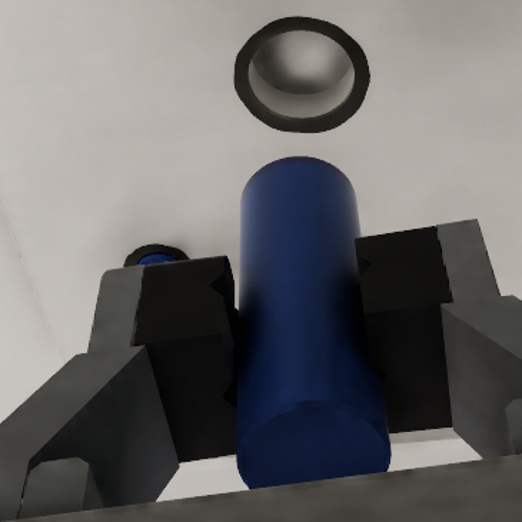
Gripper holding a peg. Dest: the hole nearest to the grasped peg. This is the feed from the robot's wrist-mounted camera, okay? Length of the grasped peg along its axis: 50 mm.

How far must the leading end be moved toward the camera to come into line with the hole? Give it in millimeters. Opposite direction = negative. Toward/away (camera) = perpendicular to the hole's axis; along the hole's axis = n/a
0
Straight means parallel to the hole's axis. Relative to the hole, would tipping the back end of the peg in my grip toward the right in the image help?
No
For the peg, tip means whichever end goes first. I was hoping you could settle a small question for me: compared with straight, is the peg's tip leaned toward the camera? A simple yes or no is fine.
No
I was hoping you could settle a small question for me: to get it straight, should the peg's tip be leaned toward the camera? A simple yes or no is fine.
Yes
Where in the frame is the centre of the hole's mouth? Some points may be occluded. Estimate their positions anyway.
[301, 77]
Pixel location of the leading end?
[298, 204]
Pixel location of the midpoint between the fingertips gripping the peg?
[299, 283]
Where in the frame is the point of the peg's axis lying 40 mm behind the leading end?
[309, 399]
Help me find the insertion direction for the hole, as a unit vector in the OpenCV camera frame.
[0.01, -0.64, 0.77]
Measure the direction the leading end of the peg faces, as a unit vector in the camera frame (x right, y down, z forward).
[-0.04, -0.56, 0.83]
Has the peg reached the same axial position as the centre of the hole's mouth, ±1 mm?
no
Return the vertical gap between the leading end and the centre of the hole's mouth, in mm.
33 mm
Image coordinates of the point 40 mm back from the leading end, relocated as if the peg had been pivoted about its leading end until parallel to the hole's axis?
[292, 425]
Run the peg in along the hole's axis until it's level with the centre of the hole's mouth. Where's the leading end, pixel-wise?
[301, 76]
